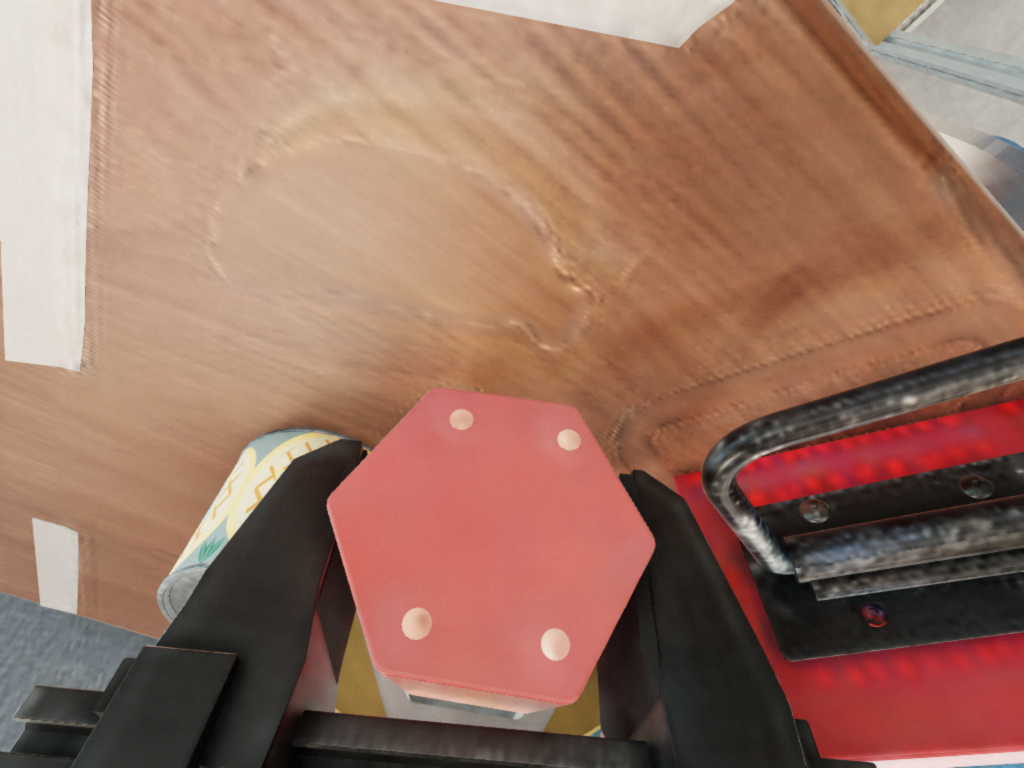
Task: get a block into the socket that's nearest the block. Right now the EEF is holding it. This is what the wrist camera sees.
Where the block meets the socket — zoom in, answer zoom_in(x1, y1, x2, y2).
zoom_in(300, 388, 680, 768)
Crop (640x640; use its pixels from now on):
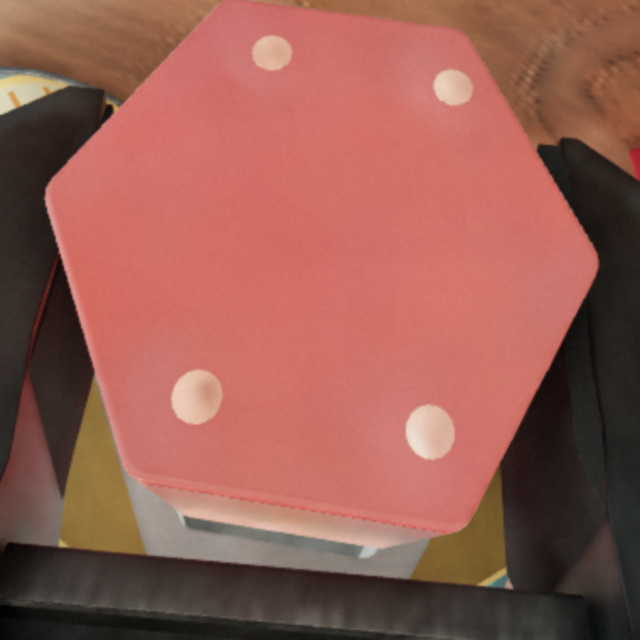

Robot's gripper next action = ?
Tilt the block's back end 3 degrees toward the top of the picture, pivoting on its leading end. Then slide it straight in.

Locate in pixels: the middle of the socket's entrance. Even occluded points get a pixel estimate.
(296,370)

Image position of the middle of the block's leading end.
(305,341)

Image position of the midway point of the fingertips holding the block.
(317,196)

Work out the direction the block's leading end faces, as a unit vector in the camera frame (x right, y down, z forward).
[-0.09, 0.55, 0.83]

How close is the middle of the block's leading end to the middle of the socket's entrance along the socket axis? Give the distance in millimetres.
Unclear when looking along the axis: roughly 12 to 26 mm. A side view would help.

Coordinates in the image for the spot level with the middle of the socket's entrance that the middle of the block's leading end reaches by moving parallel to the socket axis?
(297,374)
